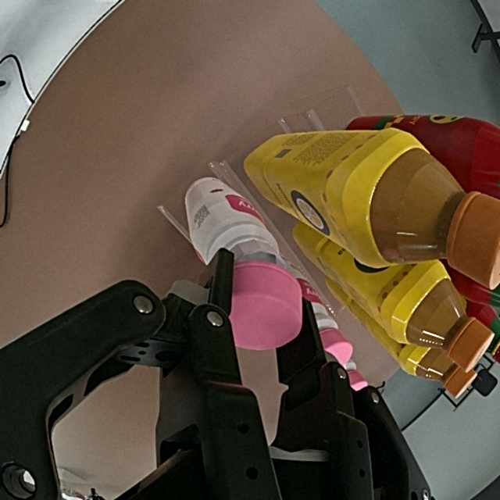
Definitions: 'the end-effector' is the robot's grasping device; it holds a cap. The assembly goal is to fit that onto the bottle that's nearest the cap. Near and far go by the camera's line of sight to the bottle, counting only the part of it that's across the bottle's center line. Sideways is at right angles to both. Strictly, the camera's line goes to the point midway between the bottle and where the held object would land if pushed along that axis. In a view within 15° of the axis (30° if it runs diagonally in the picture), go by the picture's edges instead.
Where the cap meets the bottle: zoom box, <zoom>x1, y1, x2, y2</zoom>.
<zoom>180, 220, 320, 360</zoom>
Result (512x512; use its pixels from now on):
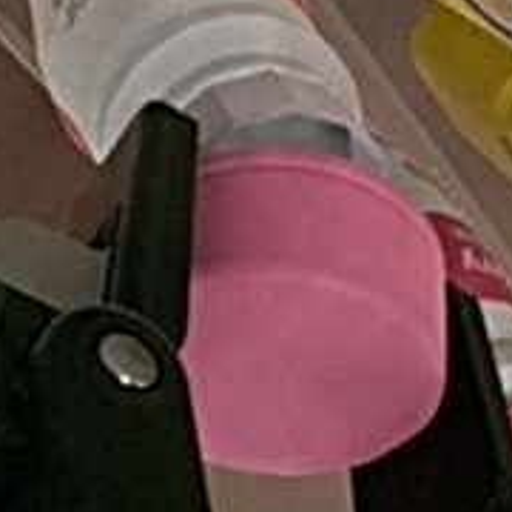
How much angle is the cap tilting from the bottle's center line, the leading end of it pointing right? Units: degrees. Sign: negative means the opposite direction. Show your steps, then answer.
Leading end at [283, 265]
10 mm back along its center line: [276, 327]
If it were straight, that would be at [309, 311]
The difference has a component of 37.4 px left
At about 8.61 px/mm, that's 37.4 / 8.61 = 4.3 mm
Its back end leans asin(4.3 / 10) = 25° that way, so its leading end points right
So: 25
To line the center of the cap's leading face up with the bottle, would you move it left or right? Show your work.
Leading end at [283, 265], bottle at [280, 218]
Gap along the axis ≈ 11.4 mm
Pushed straight on, it lands at [258, 220]
Its miss has a component of 20.7 px left
Scale that way ≈ 7.39 px/mm
Offset = 20.7 / 7.39 = 2.8 mm
So: right
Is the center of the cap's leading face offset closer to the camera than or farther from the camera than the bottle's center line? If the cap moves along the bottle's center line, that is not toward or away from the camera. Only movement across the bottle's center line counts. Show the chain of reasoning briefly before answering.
Leading end at [283, 265], bottle at [280, 218]
Gap along the axis ≈ 11.4 mm
Pushed straight on, it lands at [258, 220]
Its miss has a component of 9.9 px closer to the camera
Scale that way ≈ 6.09 px/mm
Offset = 9.9 / 6.09 = 1.6 mm
So: closer
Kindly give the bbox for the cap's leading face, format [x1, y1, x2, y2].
[128, 141, 441, 362]
